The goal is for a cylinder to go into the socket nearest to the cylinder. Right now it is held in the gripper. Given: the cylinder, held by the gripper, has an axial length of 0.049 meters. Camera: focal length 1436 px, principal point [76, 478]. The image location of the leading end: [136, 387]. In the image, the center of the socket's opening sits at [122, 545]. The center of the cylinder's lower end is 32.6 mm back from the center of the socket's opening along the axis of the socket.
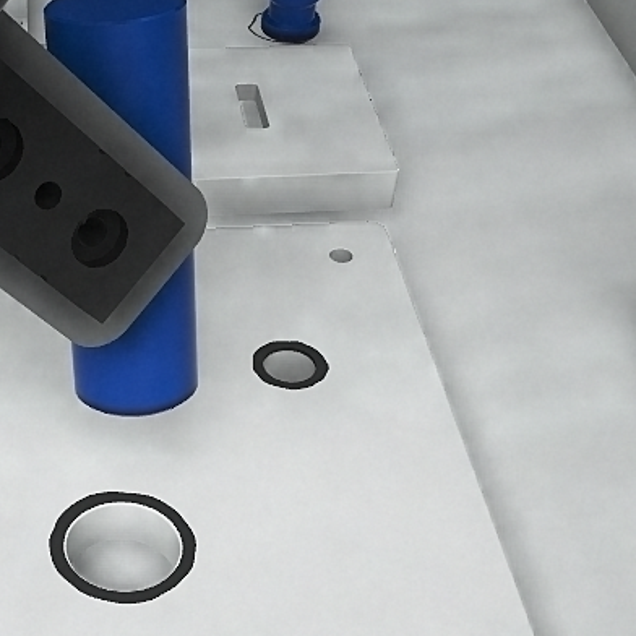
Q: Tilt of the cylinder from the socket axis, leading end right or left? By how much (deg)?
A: Right, 5°

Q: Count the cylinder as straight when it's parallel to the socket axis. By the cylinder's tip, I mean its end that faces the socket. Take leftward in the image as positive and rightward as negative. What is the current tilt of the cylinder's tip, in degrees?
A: -5°

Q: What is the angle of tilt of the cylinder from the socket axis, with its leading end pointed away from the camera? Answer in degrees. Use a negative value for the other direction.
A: -13

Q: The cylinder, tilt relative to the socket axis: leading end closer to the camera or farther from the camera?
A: Closer

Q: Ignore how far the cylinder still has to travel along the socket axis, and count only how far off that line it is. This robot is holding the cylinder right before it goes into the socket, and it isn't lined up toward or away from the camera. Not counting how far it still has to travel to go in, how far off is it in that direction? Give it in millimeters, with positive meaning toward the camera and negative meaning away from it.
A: +1.6 mm

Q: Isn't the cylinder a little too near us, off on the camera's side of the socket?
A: Yes

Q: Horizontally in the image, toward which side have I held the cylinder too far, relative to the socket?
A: The right.

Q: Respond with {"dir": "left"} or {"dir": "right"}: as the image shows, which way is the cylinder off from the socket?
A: {"dir": "right"}

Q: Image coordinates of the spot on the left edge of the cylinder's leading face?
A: [75, 389]

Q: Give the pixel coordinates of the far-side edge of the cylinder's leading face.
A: [138, 358]

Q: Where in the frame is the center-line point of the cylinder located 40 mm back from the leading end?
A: [119, 82]

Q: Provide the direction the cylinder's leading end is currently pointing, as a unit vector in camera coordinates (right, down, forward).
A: [0.07, 0.84, 0.54]

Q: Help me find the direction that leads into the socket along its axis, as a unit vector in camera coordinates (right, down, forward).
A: [0.00, 0.70, 0.72]

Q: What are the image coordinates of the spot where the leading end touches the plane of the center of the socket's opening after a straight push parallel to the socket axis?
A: [129, 553]

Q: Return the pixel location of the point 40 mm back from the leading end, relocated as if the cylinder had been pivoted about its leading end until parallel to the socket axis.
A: [147, 116]

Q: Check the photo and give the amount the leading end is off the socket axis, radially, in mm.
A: 1.9 mm
